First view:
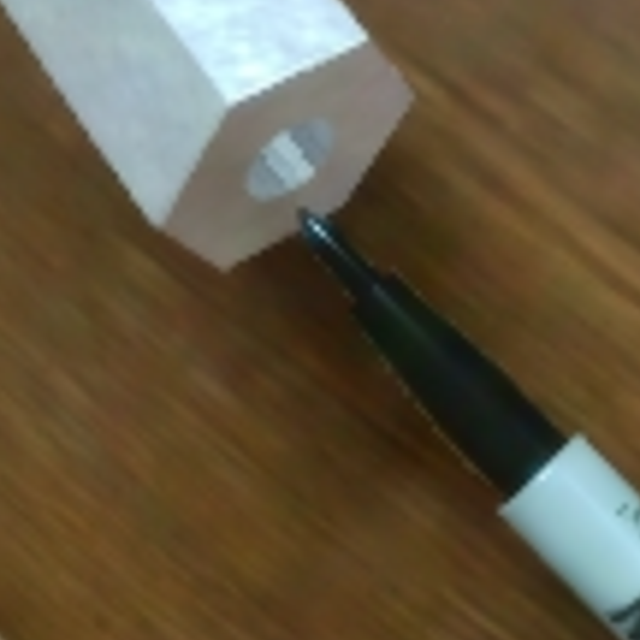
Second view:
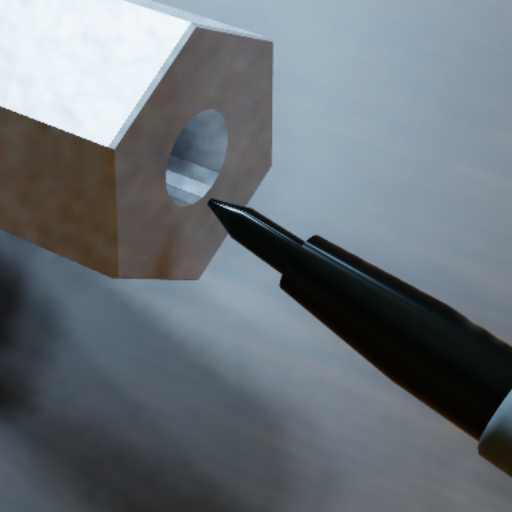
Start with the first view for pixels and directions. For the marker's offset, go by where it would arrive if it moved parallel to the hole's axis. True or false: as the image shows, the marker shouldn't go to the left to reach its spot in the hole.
True
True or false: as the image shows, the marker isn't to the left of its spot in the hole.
False
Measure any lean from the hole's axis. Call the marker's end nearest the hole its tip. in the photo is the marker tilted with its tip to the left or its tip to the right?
left
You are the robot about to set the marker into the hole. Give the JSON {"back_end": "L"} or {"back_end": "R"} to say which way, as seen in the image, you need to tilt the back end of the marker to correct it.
{"back_end": "L"}
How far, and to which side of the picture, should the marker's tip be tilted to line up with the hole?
3° to the right
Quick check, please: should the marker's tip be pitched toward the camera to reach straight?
No
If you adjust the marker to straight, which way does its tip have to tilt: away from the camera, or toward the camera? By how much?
Away from the camera, 17 degrees
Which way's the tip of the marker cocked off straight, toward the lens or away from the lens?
Toward
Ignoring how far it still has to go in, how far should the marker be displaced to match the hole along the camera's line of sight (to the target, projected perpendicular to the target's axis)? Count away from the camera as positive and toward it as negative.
-3 mm
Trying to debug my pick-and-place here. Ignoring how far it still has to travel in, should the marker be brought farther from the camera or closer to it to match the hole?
Closer
